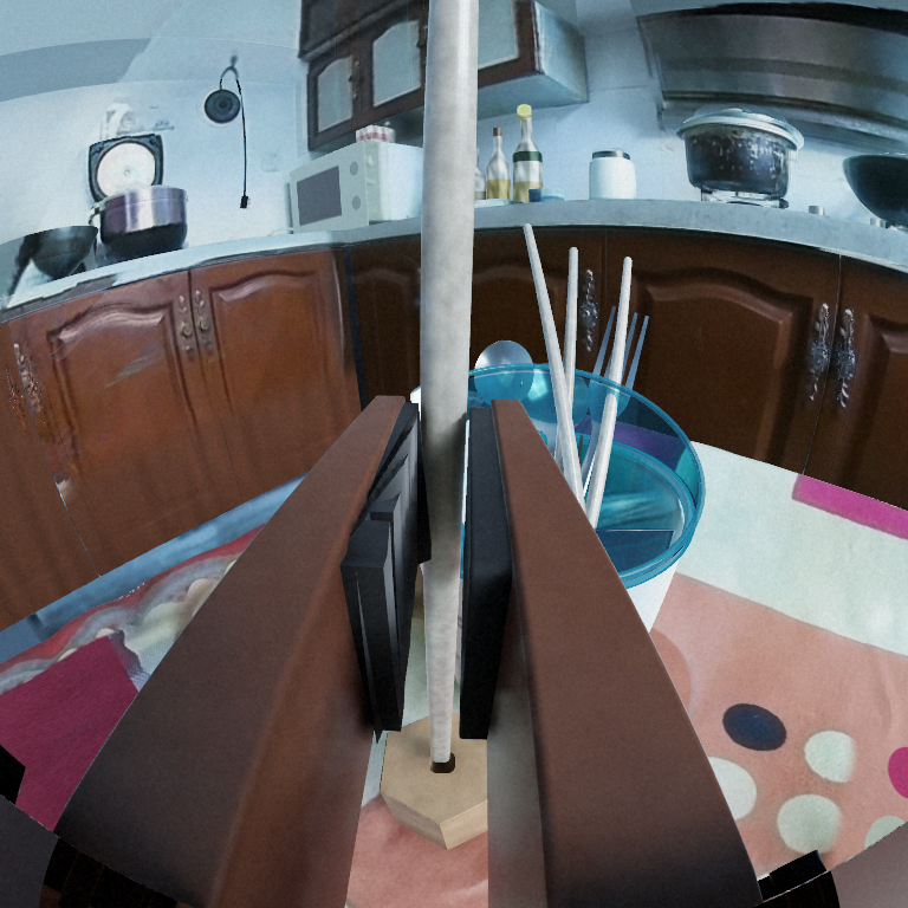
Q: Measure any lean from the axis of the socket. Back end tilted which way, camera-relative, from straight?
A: Toward the camera.
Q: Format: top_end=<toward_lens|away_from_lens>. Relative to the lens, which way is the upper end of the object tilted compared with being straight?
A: top_end=toward_lens
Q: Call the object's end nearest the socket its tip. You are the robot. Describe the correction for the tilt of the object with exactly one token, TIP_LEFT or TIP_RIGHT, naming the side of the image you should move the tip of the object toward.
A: TIP_RIGHT
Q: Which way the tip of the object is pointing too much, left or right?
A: It points too much to the left.
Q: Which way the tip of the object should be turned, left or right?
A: It should be turned to the right.
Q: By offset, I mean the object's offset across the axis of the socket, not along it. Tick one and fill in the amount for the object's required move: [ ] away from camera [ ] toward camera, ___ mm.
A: Toward camera, 0.9 mm
